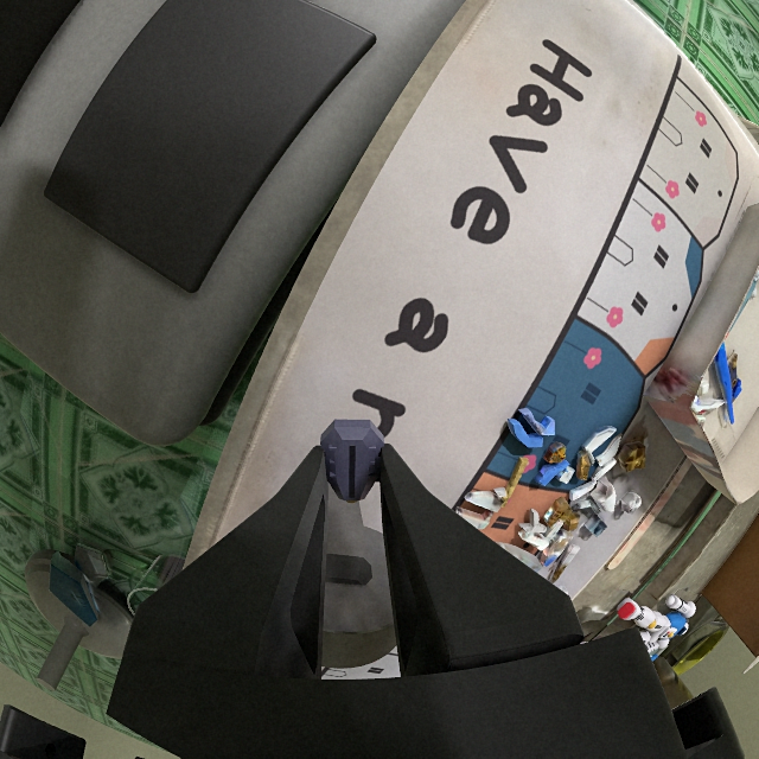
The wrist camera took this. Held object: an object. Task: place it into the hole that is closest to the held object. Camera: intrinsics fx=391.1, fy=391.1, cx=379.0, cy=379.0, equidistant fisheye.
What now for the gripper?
Tilt the object's tail end 7 degrees right and 10 degrees to the far side, pivoting on its leading end. Move the object 2 mm to the far side. Then guide it straight in.
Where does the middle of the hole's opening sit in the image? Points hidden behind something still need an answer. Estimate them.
(342, 568)
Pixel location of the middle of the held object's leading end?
(351, 497)
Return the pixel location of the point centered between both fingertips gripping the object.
(353, 459)
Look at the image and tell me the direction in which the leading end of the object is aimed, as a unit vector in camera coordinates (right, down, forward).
[-0.05, 0.89, 0.45]
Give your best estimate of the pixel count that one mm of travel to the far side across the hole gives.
1.9
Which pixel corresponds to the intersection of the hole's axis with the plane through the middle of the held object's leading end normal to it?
(356, 495)
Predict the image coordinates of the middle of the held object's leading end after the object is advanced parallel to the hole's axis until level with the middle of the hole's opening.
(337, 571)
